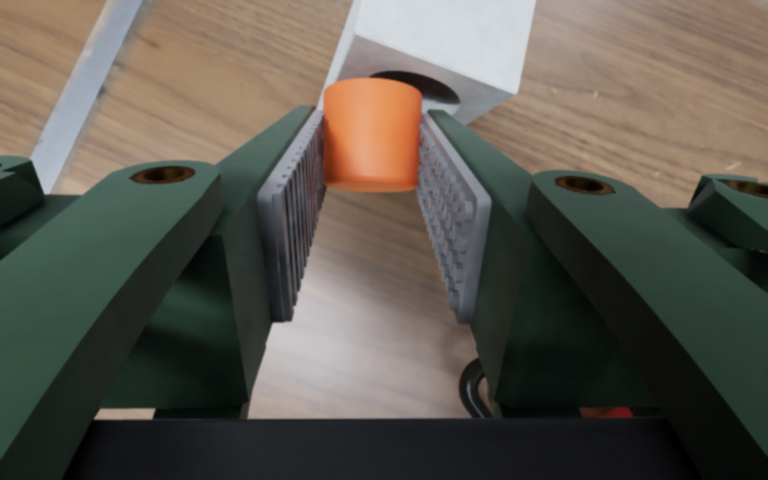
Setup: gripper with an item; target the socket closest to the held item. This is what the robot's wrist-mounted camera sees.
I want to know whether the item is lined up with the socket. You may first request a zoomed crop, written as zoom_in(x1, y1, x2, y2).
zoom_in(230, 0, 490, 260)
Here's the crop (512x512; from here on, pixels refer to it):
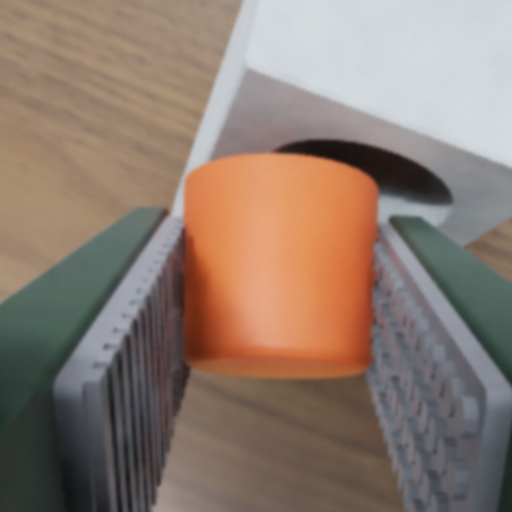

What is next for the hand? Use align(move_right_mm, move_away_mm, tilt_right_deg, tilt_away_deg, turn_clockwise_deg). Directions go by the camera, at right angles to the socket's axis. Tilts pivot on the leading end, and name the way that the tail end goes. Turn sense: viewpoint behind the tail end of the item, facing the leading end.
align(10.5, 1.2, -11, -5, 0)
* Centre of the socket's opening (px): (356, 191)
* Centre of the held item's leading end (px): (281, 190)
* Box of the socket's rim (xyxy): [261, 139, 453, 233]
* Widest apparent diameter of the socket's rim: 195 px
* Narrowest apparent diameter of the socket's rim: 86 px
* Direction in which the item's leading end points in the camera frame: [0.03, -1.00, -0.01]
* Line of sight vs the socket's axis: 65.7°
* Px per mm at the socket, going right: 6.9
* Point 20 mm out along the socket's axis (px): (327, 324)
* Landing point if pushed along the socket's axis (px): (286, 170)
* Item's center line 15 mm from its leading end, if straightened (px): (258, 291)
